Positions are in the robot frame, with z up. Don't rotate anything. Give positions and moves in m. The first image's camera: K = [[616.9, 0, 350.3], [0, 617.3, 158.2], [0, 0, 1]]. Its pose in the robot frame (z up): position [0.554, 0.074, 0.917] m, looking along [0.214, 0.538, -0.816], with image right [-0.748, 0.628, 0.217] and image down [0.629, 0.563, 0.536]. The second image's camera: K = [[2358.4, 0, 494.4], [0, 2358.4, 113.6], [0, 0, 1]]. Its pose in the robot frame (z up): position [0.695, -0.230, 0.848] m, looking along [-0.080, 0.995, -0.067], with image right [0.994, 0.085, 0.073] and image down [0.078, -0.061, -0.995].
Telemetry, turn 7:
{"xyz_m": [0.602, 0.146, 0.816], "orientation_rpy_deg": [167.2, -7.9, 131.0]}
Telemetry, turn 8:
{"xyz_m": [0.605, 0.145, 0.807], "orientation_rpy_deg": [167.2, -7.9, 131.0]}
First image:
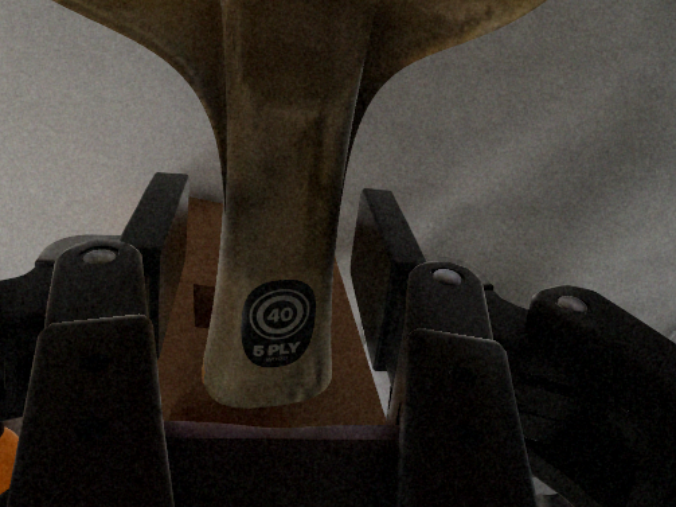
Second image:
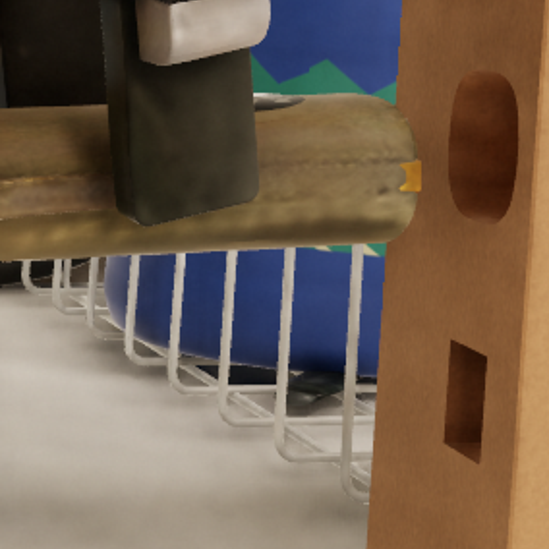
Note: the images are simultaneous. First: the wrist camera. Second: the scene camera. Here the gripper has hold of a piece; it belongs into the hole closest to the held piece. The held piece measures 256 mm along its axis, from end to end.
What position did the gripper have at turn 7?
[0.602, 0.146, 0.816]
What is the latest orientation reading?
[167.2, -7.9, 131.0]
